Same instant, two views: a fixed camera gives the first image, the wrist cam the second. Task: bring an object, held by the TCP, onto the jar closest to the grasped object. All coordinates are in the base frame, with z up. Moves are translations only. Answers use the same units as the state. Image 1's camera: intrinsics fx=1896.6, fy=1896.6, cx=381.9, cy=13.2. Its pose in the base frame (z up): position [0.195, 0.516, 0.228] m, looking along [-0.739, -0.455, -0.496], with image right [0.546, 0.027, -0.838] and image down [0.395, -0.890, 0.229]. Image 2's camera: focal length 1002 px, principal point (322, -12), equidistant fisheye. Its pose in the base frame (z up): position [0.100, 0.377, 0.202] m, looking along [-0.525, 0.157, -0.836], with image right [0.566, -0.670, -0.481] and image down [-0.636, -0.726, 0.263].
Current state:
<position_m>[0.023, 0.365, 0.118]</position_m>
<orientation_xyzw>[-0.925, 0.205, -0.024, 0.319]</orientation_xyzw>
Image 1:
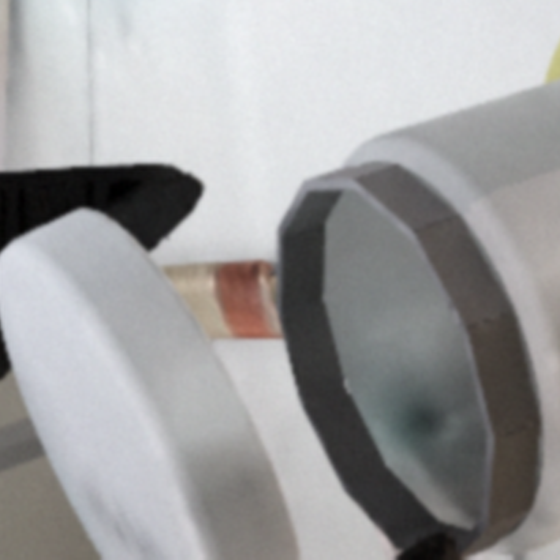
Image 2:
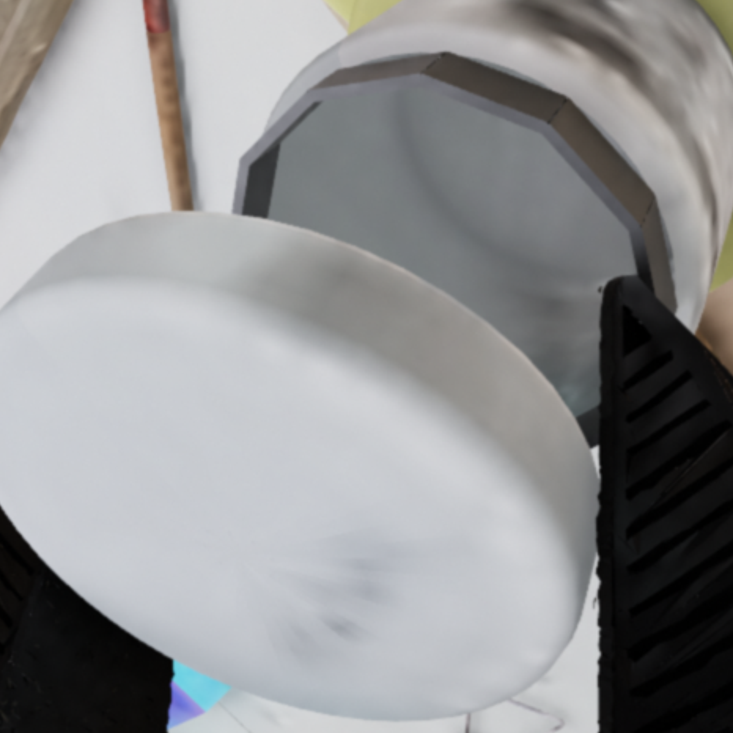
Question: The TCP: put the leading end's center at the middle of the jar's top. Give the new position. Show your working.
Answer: Now at [0.023, 0.365, 0.118]
Move by [0.005, 0.001, -0.027]
x: 0.023 + 0.005 = 0.028
y: 0.365 + 0.001 = 0.366
z: 0.118 - 0.027 = 0.091
Answer: [0.028, 0.366, 0.091]
